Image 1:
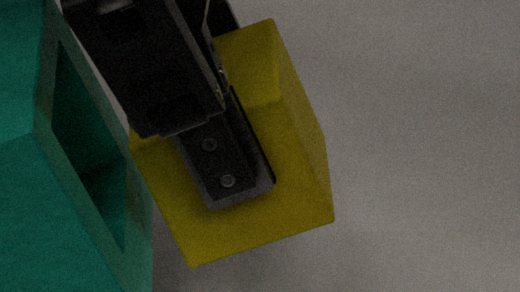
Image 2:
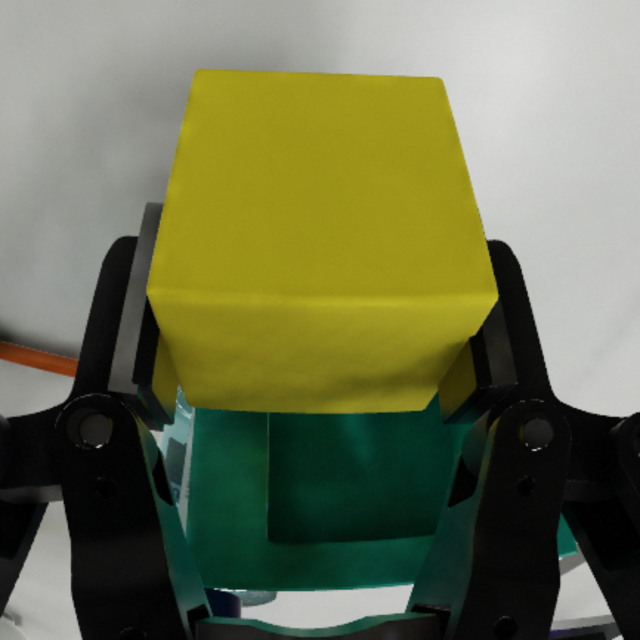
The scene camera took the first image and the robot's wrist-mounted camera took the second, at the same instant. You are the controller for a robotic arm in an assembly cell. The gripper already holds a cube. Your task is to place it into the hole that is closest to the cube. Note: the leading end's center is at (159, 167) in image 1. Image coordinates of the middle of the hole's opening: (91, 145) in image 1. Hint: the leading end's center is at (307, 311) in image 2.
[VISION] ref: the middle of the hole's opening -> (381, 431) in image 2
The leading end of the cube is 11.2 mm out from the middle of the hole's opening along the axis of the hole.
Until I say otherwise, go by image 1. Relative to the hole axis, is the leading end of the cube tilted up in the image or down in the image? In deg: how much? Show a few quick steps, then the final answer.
Leading end at (159, 167)
30 mm back along its center line: (246, 137)
If it were straight, that would be at (245, 136)
The difference has a component of 1.3 px down in the image
At about 3.14 px/mm, that's 1.3 / 3.14 = 0.4 mm
Its back end leans asin(0.4 / 30) = 1° that way, so its leading end points up in the image
Answer: up, 1°

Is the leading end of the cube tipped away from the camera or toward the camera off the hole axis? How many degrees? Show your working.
Leading end at (159, 167)
30 mm back along its center line: (246, 137)
If it were straight, that would be at (245, 136)
The difference has a component of 0.2 px away from the camera
At about 0.57 px/mm, that's 0.2 / 0.57 = 0.4 mm
Its back end leans asin(0.4 / 30) = 1° that way, so its leading end points toward the camera
Answer: toward, 1°

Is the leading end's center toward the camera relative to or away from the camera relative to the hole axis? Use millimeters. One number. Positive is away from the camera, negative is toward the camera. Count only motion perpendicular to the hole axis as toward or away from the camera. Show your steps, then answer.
Image 1: leading end at (159, 167), hole at (91, 145)
Image 2: leading end at (307, 311), hole at (381, 431)
Let g be the gap along the axis, d the offset away from image 1's camera, and s the offset downward in image 1
s ≈ 13.5 mm
In image 1 it looks 18.1 mm out along the axis: 0.97 g + 0.26 d = 18.1
In image 2 it looks -28.7 mm across the axis (right is positive): -1.0 d - 0.05 s = -28.7
Solving: g = 11.1 mm, d = 28.0 mm
Answer: 28.0

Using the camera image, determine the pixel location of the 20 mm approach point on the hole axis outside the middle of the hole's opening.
(150, 124)

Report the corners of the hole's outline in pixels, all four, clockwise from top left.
(58, 38), (126, 161), (124, 256), (50, 128)

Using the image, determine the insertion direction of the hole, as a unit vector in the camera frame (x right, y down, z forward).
[-0.93, 0.33, 0.18]

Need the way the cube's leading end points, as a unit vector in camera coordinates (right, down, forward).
[-0.93, 0.32, 0.16]

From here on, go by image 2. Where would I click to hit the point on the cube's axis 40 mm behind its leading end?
(318, 202)

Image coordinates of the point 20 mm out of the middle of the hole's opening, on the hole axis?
(398, 405)

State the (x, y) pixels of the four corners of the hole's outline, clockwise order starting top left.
(269, 334), (470, 328), (502, 524), (266, 543)

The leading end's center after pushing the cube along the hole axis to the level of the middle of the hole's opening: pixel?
(304, 331)

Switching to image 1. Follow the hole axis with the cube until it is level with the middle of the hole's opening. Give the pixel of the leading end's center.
(127, 178)

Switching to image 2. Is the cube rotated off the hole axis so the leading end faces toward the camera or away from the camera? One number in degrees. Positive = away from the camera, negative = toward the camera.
-1
